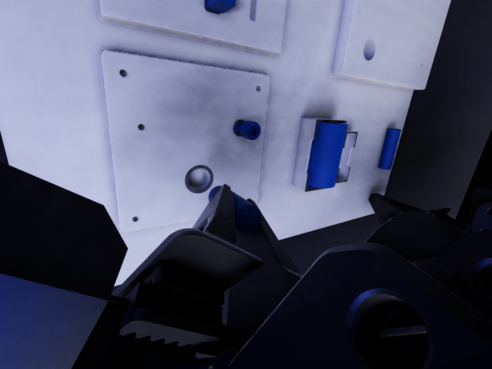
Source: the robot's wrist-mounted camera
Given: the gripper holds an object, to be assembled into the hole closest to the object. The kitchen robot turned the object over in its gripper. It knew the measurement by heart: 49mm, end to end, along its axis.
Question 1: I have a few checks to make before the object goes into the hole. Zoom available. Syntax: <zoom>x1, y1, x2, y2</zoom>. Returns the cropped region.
<zoom>180, 140, 290, 250</zoom>
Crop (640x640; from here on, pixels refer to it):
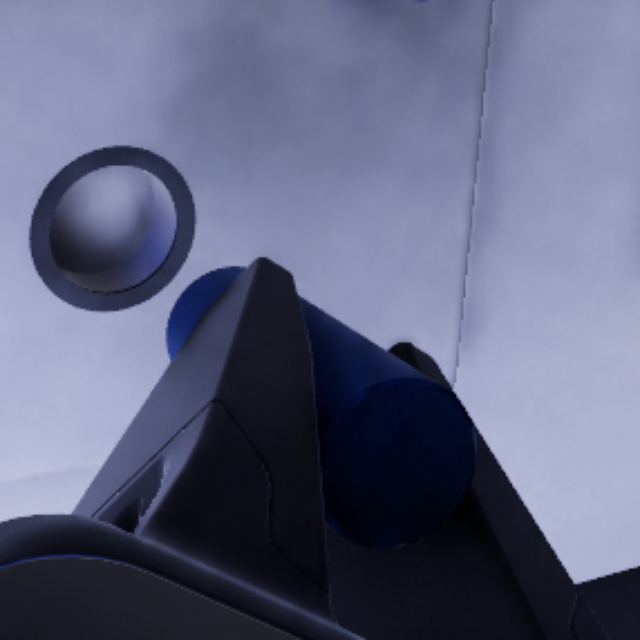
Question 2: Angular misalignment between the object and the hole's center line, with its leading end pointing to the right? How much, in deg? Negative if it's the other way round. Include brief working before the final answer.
Leading end at (229, 330)
30 mm back along its center line: (321, 403)
If it were straight, that would be at (350, 433)
The difference has a component of 28.2 px to the left
At about 8.88 px/mm, that's 28.2 / 8.88 = 3.2 mm
Its tail end leans asin(3.2 / 30) = 6° that way, so its leading end points to the right
Final answer: 6
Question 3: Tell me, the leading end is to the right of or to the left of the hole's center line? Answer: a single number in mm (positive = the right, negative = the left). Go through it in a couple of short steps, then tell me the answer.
Leading end at (229, 330), hole at (115, 230)
Gap along the axis ≈ 18.8 mm
Pushed straight in, it lands at (170, 280)
Its miss has a component of 51.9 px to the right
Scale that way ≈ 7.43 px/mm
Offset = 51.9 / 7.43 = 7.0 mm
Final answer: 7.0
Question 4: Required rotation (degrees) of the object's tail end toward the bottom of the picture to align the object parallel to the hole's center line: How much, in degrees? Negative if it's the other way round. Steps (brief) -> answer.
Leading end at (229, 330)
30 mm back along its center line: (321, 403)
If it were straight, that would be at (350, 433)
The difference has a component of 36.1 px toward the top of the picture
At about 8.67 px/mm, that's 36.1 / 8.67 = 4.2 mm
Its tail end leans asin(4.2 / 30) = 8° that way, so its leading end points toward the bottom of the picture
Final answer: 8
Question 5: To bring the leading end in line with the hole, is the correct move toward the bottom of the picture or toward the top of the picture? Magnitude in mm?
8.3 mm up
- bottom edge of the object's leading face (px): (235, 393)
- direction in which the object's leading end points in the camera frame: [-0.41, -0.20, 0.89]
